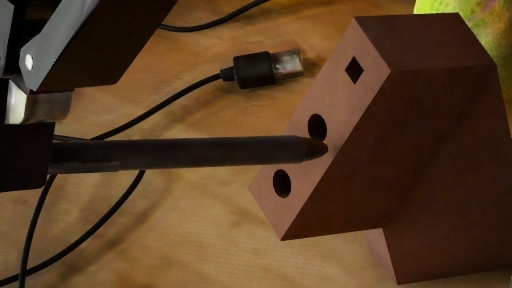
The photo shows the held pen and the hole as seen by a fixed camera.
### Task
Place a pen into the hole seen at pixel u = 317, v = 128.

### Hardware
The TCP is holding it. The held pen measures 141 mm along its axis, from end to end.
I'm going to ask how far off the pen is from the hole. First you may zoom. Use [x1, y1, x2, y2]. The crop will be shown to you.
[220, 60, 390, 230]
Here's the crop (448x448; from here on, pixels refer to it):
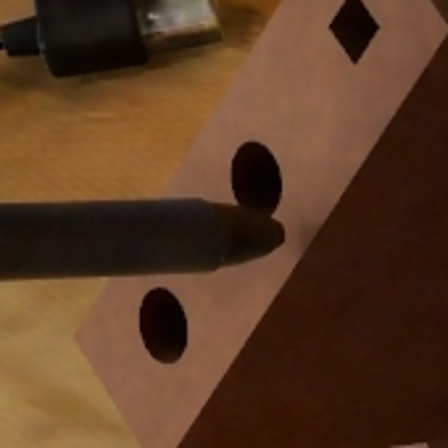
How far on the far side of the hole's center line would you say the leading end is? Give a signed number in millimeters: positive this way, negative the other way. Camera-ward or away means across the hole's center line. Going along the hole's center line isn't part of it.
-7.4
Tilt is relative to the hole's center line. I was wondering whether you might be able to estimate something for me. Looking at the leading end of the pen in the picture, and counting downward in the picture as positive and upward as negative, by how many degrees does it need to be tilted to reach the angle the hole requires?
-3°
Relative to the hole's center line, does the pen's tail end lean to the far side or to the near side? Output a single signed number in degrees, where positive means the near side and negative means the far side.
-3
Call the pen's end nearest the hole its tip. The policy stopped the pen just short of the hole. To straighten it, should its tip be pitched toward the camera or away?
Its tip should be pitched away from the camera.
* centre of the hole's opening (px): (256, 180)
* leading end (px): (280, 233)
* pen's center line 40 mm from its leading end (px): (27, 241)
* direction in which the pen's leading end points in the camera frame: [0.82, -0.02, 0.57]
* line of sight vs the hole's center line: 50°
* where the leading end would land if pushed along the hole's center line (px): (297, 231)
